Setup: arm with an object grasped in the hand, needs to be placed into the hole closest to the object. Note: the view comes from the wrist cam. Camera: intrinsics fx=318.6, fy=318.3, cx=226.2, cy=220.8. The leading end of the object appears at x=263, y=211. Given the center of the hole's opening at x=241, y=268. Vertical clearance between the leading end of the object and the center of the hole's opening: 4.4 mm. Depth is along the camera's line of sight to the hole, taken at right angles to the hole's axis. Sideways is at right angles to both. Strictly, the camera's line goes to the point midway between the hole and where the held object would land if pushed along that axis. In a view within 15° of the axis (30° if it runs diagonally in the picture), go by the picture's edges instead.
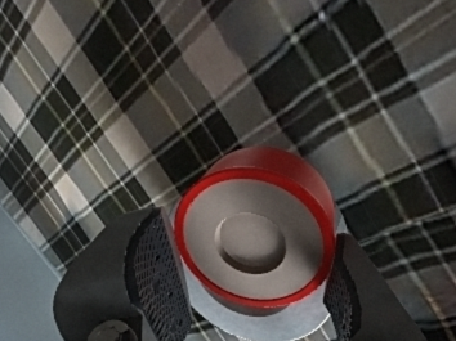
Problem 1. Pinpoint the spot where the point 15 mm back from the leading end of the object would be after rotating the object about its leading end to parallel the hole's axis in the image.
x=249, y=227

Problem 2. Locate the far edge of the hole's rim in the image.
x=214, y=299

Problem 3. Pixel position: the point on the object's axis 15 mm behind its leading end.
x=255, y=231

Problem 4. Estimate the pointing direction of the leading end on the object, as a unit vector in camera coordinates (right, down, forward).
[0.28, -0.48, 0.83]

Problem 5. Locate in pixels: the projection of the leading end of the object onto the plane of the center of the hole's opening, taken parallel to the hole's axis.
x=266, y=207

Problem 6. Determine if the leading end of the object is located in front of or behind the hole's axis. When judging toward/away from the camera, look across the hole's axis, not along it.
in front

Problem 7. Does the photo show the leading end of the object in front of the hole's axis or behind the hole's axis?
in front

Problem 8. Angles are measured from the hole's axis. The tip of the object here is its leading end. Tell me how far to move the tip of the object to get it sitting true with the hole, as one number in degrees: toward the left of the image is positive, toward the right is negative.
-10°

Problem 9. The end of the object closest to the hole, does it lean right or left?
It leans left.

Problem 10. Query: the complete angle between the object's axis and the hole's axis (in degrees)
10°
